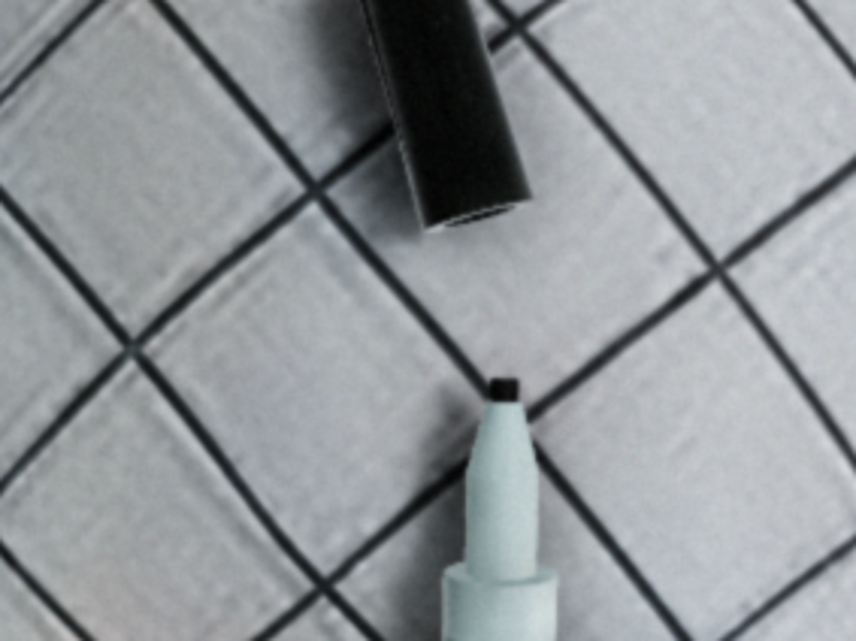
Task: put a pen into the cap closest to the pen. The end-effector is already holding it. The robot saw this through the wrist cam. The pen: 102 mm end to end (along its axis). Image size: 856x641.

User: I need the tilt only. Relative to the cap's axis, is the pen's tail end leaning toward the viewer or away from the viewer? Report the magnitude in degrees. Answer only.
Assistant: 0 degrees

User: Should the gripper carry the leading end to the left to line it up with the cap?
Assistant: No

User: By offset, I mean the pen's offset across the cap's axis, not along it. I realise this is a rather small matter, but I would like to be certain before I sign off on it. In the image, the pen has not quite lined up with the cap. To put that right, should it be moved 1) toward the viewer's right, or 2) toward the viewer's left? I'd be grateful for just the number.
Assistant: 1

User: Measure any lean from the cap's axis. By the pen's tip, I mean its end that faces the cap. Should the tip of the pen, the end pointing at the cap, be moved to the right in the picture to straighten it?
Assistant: No

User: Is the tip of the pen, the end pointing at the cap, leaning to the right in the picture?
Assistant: Yes

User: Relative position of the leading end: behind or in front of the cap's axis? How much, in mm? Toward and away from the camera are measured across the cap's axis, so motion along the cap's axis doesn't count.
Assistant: Unclear from this view: somewhere between 5.0 mm in front and 15.0 mm behind. I'd look again from closer, or from another side.

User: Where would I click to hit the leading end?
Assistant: (504,378)

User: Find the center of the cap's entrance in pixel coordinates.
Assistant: (479,216)

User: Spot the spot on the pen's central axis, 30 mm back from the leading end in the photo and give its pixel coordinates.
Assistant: (500,590)

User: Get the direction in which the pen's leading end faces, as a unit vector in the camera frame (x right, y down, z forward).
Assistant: [0.02, -0.97, -0.23]

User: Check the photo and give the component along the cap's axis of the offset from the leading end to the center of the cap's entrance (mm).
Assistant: 22.3 mm

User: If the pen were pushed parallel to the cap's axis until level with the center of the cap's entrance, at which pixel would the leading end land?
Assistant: (460,222)

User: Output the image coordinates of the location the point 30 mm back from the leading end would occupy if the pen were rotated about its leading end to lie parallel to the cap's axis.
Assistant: (561,582)
